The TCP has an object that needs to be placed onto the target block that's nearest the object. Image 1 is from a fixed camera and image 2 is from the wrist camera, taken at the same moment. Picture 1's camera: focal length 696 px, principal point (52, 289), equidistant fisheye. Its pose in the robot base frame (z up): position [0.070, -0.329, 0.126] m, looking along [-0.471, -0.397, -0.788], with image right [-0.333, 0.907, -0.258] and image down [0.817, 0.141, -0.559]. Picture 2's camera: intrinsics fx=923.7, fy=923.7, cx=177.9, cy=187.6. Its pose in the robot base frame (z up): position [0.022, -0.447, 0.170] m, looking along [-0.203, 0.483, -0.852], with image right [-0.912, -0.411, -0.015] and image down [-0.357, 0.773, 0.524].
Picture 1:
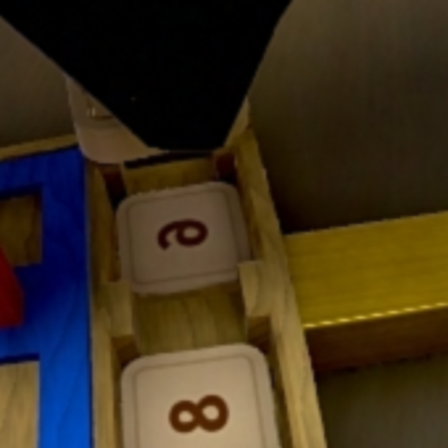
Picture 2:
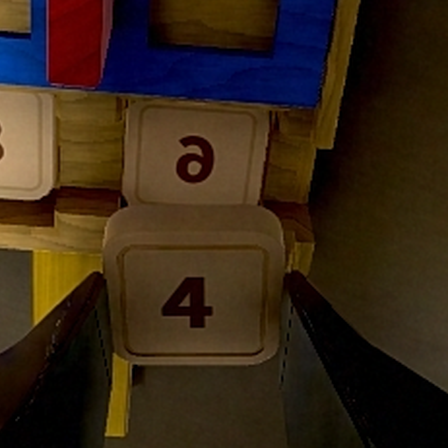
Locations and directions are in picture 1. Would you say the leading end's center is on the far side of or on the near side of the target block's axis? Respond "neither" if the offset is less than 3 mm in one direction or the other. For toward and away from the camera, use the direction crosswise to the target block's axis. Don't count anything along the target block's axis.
neither
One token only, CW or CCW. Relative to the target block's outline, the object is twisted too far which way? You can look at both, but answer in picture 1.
CCW
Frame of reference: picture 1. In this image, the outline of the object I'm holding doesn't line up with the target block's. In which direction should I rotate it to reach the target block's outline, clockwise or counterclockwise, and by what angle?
Clockwise, 5°.
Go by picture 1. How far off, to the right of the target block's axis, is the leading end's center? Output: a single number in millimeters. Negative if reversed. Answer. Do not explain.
-0.1
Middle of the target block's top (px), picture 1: (181, 234)
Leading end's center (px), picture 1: (154, 99)
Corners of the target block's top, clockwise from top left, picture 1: (112, 196), (236, 176), (259, 278), (119, 299)
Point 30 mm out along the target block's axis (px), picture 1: (161, 130)
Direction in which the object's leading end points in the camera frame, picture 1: [0.21, 0.57, 0.80]
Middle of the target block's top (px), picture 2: (194, 159)
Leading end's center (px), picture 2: (194, 272)
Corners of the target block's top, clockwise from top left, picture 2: (126, 89), (274, 100), (256, 223), (120, 213)
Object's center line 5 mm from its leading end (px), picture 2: (193, 292)
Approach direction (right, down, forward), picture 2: [0.02, -0.52, 0.85]
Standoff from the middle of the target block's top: 37.5 mm
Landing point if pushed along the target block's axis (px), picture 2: (194, 158)
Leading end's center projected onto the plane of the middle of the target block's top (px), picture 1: (181, 234)
